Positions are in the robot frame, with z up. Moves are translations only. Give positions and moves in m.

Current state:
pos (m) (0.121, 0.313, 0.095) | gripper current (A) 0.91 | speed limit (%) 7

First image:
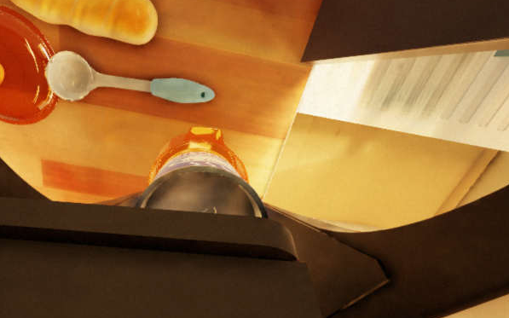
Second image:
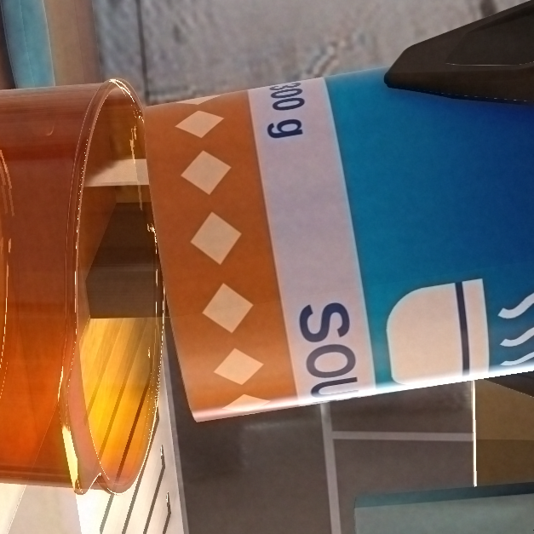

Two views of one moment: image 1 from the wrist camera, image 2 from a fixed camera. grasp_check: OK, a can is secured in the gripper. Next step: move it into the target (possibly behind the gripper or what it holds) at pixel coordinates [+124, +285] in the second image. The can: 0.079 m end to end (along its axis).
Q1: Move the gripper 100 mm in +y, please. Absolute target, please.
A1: (0.121, 0.413, 0.095)
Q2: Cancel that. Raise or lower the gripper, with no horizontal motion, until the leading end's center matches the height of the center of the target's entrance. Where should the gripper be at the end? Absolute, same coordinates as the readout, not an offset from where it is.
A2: (0.121, 0.313, 0.086)
